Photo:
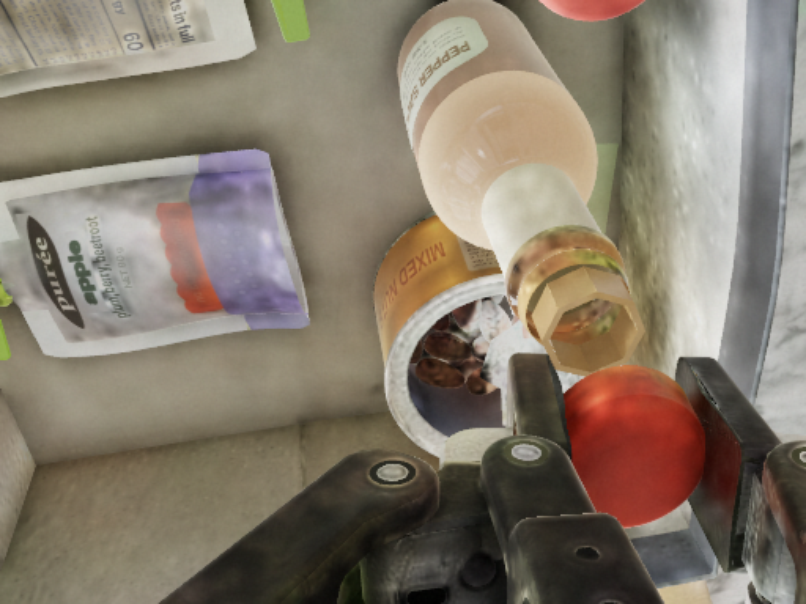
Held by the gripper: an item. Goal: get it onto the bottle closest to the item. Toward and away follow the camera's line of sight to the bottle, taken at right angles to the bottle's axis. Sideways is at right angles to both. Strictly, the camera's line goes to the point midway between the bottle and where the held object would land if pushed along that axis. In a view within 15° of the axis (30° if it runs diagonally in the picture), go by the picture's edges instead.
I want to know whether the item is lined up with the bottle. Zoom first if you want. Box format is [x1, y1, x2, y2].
[440, 190, 740, 490]
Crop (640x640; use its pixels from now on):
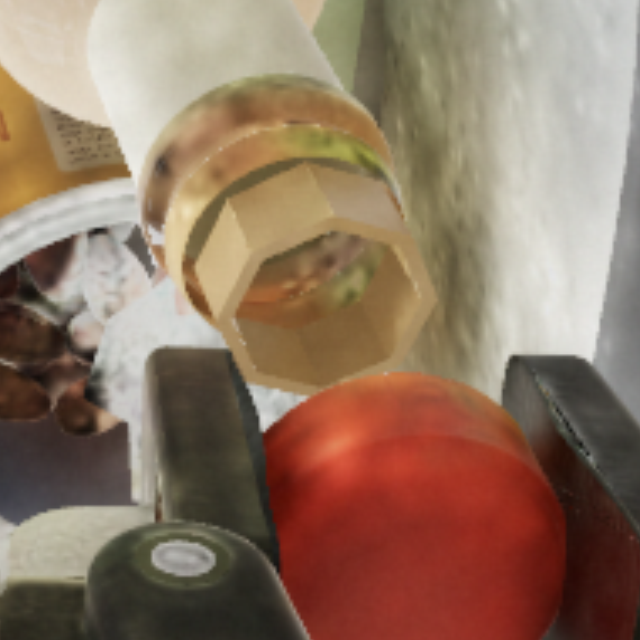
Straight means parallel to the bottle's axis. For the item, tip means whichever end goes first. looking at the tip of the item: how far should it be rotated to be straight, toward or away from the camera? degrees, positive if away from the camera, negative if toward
-15.7°
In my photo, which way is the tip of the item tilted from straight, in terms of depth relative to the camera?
Away from the camera
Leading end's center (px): [378, 508]
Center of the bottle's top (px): [328, 310]
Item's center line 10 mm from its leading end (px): [406, 565]
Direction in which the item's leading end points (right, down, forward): [0.01, -0.31, 0.95]
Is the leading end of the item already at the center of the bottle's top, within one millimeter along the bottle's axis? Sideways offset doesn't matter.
No
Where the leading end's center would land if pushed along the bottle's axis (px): [289, 315]
